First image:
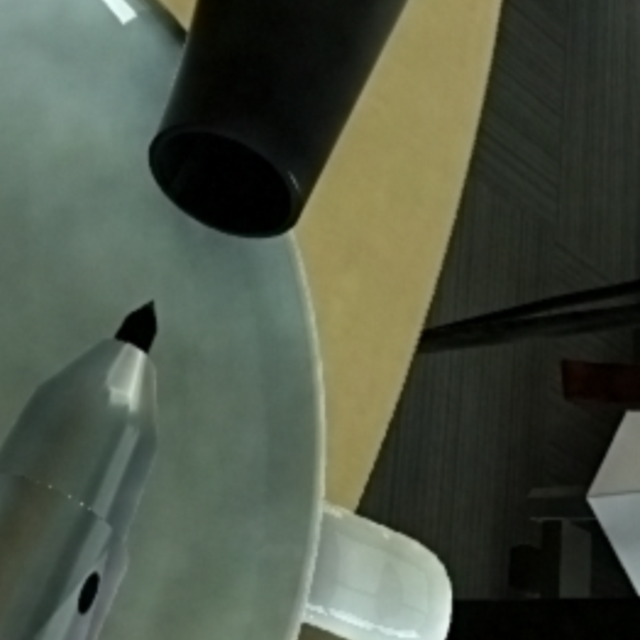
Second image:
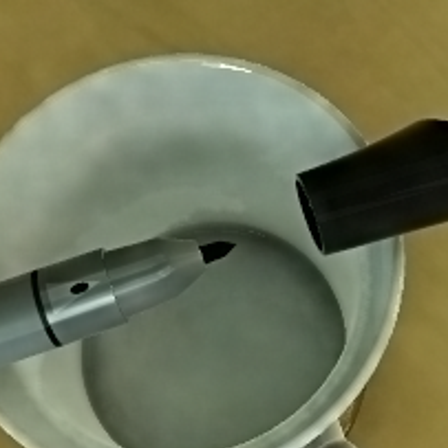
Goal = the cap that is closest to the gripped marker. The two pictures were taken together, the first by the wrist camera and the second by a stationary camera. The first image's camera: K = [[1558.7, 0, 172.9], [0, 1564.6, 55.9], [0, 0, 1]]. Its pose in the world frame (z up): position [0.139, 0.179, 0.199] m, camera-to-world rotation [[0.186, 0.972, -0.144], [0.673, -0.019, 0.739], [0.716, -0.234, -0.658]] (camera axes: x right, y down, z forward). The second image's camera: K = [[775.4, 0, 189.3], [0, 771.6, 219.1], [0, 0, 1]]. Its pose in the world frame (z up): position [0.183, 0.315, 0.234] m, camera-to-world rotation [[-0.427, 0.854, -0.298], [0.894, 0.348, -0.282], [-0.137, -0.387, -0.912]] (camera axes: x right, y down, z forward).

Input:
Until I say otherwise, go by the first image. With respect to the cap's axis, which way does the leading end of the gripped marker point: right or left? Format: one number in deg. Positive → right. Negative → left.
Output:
-2
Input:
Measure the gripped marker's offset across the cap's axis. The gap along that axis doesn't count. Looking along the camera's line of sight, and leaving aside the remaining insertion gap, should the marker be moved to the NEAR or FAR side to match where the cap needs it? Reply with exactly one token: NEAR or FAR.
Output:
NEAR
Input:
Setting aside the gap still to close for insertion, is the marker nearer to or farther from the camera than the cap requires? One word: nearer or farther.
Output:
farther
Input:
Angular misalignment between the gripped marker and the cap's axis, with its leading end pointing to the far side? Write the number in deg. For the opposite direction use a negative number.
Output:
0
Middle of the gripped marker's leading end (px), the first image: [153, 299]
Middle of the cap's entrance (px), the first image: [223, 183]
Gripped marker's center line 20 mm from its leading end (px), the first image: [64, 484]
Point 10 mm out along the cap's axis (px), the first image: [183, 260]
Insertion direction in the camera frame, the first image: [0.39, -0.66, 0.64]
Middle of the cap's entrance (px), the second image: [309, 215]
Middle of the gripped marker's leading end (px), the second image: [237, 243]
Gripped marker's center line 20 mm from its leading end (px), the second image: [136, 278]
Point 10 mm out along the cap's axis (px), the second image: [257, 232]
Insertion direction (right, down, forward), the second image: [0.95, -0.31, -0.02]
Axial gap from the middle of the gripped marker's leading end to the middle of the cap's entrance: 14.2 mm
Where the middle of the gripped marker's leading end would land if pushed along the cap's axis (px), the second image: [310, 220]
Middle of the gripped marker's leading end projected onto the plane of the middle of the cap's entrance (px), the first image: [211, 188]
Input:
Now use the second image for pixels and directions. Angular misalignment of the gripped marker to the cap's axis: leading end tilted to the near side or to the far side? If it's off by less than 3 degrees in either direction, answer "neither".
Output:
neither
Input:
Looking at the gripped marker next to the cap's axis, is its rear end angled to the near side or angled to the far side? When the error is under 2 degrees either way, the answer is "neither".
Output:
neither
